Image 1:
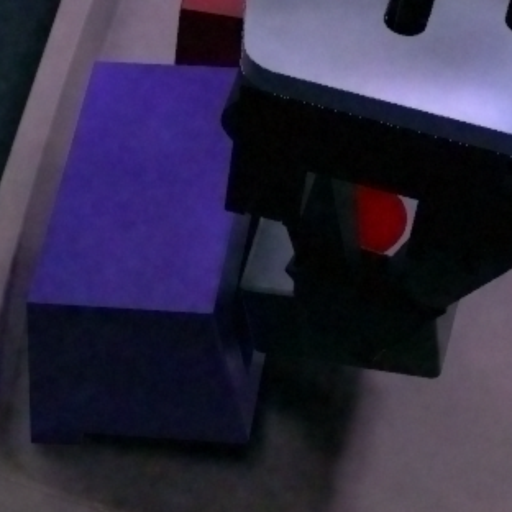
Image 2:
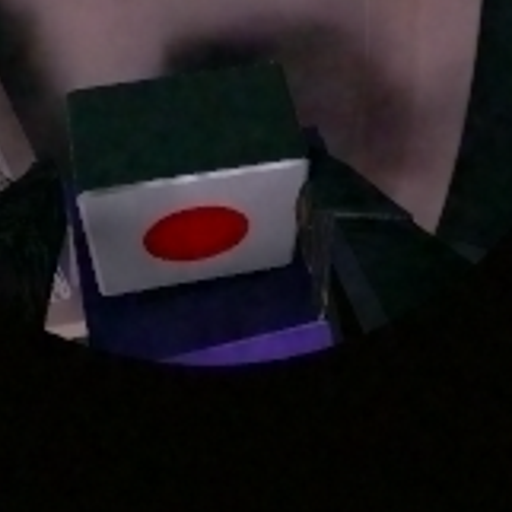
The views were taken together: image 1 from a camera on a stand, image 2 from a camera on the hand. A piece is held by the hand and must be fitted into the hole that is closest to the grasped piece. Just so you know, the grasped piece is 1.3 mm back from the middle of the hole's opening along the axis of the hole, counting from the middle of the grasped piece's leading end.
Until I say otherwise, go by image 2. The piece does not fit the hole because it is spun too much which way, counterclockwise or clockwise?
clockwise

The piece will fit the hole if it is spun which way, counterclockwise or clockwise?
counterclockwise

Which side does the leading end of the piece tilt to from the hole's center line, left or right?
Left

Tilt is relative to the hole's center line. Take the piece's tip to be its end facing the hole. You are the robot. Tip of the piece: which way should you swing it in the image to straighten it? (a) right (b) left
a

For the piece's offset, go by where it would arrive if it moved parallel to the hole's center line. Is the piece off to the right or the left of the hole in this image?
The left

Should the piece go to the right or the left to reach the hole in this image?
The right
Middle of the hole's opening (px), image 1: (256, 262)
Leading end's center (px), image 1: (268, 243)
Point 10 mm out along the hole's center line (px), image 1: (309, 265)
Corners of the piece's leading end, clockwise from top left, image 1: (284, 134), (296, 202), (251, 352), (237, 288)
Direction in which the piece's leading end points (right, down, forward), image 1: [-0.98, -0.12, 0.14]
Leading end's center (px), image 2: (189, 236)
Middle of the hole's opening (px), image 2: (215, 236)
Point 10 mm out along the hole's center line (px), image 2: (210, 210)
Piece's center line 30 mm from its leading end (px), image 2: (181, 147)
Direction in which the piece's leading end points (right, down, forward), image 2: [0.01, 0.55, 0.84]
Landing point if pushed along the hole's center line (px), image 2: (190, 239)
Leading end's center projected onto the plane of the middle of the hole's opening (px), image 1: (261, 242)

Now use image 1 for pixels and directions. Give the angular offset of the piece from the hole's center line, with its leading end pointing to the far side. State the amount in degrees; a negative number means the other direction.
2
